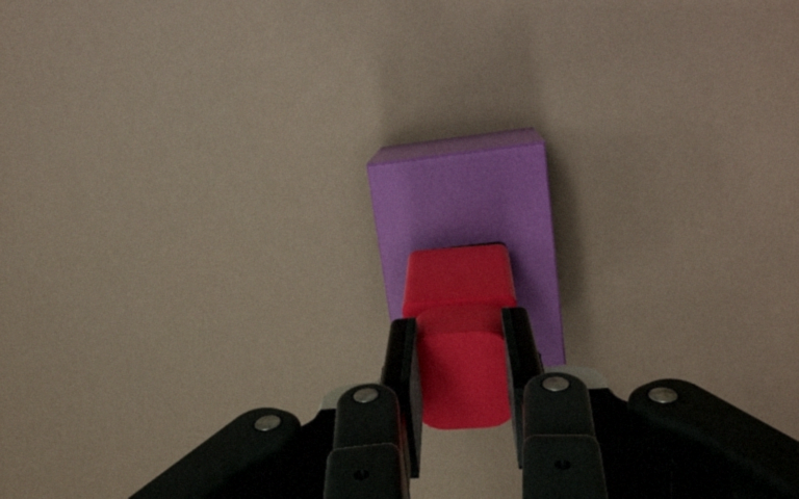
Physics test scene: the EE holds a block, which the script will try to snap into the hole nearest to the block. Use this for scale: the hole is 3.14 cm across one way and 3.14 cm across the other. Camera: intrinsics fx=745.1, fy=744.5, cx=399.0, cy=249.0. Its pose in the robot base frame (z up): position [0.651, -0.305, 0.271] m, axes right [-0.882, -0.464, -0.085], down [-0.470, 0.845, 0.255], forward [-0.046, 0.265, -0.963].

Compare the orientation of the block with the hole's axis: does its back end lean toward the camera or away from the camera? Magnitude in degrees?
6° away
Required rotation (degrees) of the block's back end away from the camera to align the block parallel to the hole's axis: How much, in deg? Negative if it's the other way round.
-6
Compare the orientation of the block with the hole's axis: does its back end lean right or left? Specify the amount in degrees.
1° right
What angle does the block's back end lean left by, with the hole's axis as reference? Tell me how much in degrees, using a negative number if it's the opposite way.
-1
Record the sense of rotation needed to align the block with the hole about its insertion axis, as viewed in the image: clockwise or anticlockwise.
anticlockwise
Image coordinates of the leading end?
(461, 292)
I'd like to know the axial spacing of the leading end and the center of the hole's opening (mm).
3.8
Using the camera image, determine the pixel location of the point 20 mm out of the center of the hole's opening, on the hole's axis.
(462, 314)
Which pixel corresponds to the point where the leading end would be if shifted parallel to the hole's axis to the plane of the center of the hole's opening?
(461, 288)
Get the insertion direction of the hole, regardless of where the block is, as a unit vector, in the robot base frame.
[0.00, 0.00, -1.00]
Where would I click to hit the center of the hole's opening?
(462, 293)
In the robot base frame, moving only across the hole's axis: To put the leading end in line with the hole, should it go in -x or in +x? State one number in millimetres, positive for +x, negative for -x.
-1.3
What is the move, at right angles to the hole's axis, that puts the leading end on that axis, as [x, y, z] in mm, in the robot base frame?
[-1.3, 1.1, 0.0]
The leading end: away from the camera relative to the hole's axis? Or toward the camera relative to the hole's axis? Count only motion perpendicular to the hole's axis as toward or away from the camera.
toward
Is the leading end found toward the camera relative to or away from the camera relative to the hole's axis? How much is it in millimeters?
1.6 mm toward
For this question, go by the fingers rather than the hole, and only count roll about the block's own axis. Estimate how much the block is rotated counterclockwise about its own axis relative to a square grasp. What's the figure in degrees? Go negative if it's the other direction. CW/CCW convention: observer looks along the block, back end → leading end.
0
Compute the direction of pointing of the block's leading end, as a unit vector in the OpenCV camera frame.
[0.07, -0.35, 0.94]
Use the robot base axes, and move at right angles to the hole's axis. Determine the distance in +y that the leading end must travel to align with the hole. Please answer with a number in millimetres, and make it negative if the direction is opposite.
1.1
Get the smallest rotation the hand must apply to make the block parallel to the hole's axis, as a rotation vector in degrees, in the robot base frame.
[4, 4, 0]
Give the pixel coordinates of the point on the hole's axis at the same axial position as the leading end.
(462, 297)
